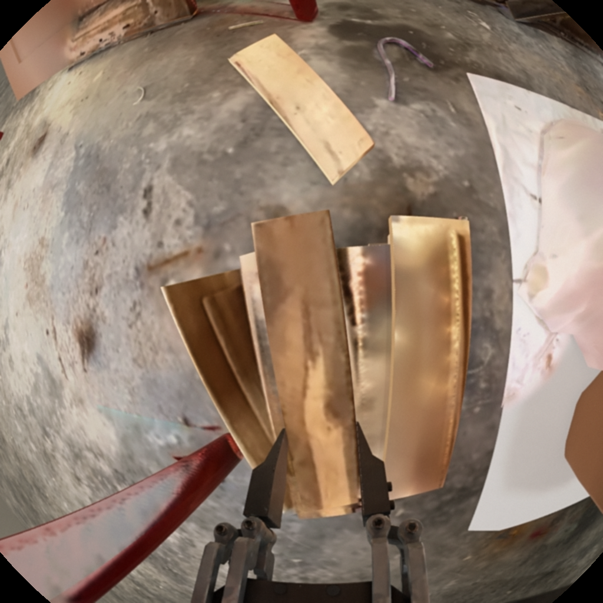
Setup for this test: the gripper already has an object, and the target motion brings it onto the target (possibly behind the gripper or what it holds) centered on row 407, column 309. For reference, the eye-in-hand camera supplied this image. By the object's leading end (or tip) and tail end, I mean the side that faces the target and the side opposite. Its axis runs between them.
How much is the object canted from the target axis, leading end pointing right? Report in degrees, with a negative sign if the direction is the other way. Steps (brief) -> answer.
Leading end at (317, 380)
10 mm back along its center line: (315, 385)
If it were straight, that would be at (316, 386)
The difference has a component of 0.3 px left
At about 1.87 px/mm, that's 0.3 / 1.87 = 0.2 mm
Its tail end leans asin(0.2 / 10) = 1° that way, so its leading end points right
Answer: 1
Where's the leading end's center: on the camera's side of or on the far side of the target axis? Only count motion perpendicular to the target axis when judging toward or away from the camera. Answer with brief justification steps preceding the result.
Leading end at (317, 380), target at (309, 407)
Gap along the axis ≈ 11.3 mm
Pushed straight on, it lands at (319, 374)
Its miss has a component of 35.1 px towards the camera
Scale that way ≈ 1.47 px/mm
Offset = 35.1 / 1.47 = 23.9 mm
Answer: camera's side
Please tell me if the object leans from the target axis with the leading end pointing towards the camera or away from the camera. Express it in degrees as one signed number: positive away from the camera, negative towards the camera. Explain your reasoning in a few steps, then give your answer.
Leading end at (317, 380)
10 mm back along its center line: (315, 385)
If it were straight, that would be at (316, 386)
The difference has a component of 0.5 px towards the camera
At about 1.73 px/mm, that's 0.5 / 1.73 = 0.3 mm
Its tail end leans asin(0.3 / 10) = 2° that way, so its leading end points away from the camera
Answer: 2
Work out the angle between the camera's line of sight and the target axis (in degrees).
26°
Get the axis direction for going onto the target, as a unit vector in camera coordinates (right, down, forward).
[0.15, -0.04, 0.99]
